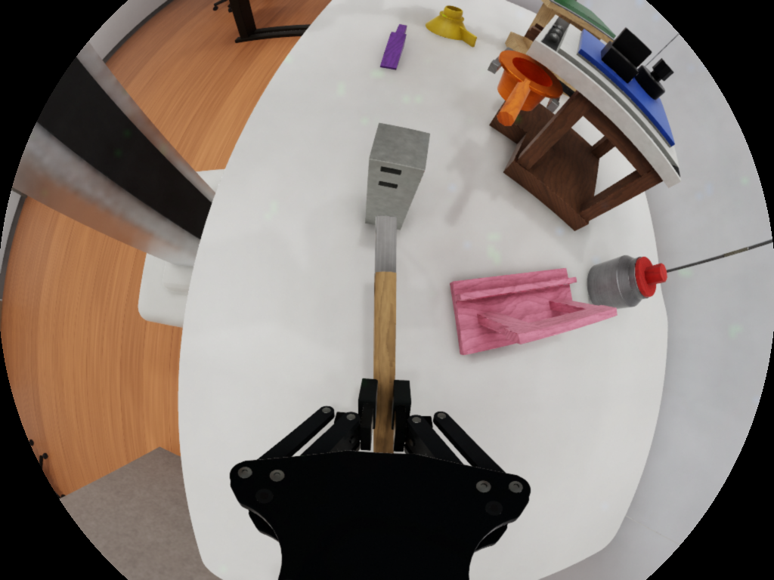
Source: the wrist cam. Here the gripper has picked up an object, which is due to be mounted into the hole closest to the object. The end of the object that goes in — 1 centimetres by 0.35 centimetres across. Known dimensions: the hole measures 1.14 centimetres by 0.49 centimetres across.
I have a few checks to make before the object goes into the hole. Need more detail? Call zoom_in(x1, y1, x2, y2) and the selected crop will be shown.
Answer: zoom_in(320, 150, 500, 330)
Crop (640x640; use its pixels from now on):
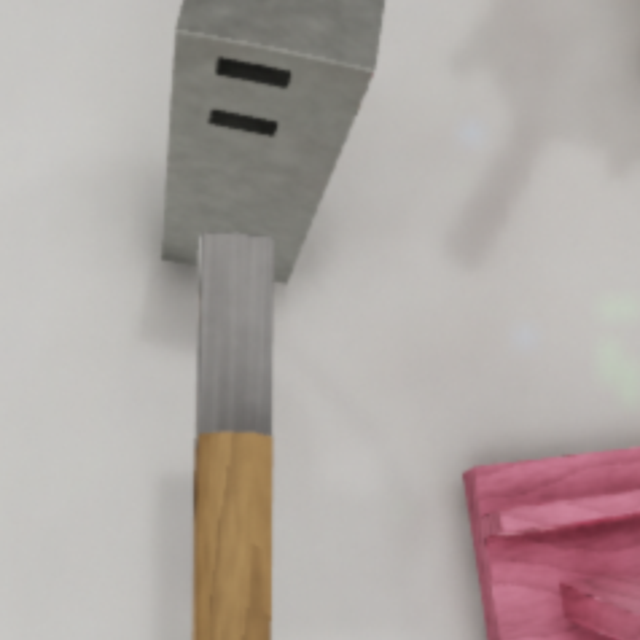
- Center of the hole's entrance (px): [252, 72]
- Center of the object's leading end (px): [236, 236]
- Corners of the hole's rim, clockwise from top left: [217, 56], [292, 71], [287, 88], [214, 74]
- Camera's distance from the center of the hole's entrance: 14.9 cm
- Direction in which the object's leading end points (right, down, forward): [0.01, -1.00, 0.05]
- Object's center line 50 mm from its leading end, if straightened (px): [168, 595]
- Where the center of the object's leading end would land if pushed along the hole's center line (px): [268, 72]

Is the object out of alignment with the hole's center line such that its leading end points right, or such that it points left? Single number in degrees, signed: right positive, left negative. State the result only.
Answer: -10

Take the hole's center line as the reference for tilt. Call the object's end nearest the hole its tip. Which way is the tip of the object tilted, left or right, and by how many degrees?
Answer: Left, 10 degrees

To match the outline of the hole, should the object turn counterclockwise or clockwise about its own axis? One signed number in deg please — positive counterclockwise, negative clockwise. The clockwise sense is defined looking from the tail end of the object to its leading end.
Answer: +5

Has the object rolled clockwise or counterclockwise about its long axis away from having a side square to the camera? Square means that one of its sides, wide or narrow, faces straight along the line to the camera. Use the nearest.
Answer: Clockwise

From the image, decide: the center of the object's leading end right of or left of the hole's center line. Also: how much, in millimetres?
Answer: Right, 2 mm

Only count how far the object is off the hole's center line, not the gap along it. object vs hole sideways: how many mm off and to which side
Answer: 2 mm, right

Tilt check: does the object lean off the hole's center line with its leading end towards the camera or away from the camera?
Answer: Towards

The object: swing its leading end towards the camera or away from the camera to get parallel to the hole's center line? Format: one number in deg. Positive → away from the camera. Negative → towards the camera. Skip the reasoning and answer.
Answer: +6
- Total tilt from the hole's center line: 11 degrees
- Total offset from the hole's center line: 2 mm
